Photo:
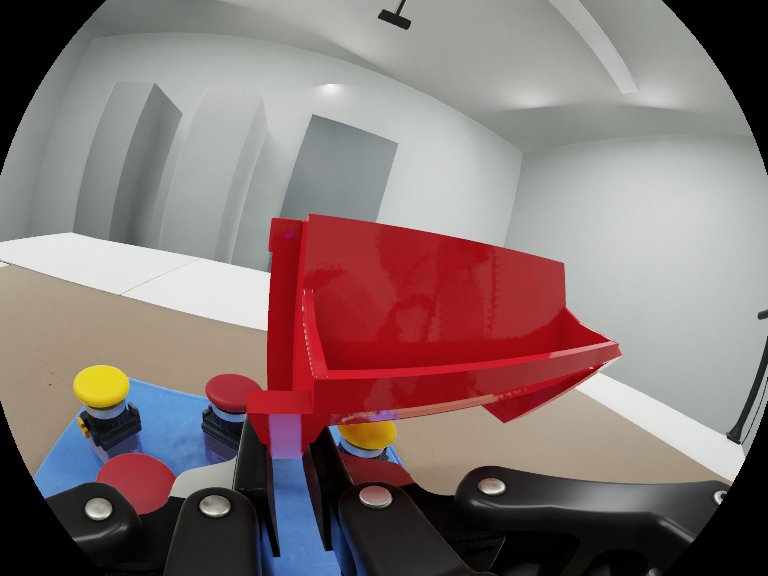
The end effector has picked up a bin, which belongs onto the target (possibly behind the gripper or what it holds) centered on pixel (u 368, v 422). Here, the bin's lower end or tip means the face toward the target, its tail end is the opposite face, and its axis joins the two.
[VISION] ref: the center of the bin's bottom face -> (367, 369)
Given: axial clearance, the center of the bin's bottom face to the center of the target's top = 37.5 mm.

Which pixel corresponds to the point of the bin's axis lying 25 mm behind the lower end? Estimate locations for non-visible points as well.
(371, 329)
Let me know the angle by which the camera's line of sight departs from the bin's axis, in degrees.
65°
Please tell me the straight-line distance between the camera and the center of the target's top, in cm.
18.4 cm
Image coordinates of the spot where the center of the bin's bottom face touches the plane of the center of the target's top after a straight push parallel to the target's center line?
(353, 418)
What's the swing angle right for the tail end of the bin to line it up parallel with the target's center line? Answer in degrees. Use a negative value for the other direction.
8
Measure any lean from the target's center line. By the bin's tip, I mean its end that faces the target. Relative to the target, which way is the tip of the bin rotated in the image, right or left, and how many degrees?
Right, 8 degrees
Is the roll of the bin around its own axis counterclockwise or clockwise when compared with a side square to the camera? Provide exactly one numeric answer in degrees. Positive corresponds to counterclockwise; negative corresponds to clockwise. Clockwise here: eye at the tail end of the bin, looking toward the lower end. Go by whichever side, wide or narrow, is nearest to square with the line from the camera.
20
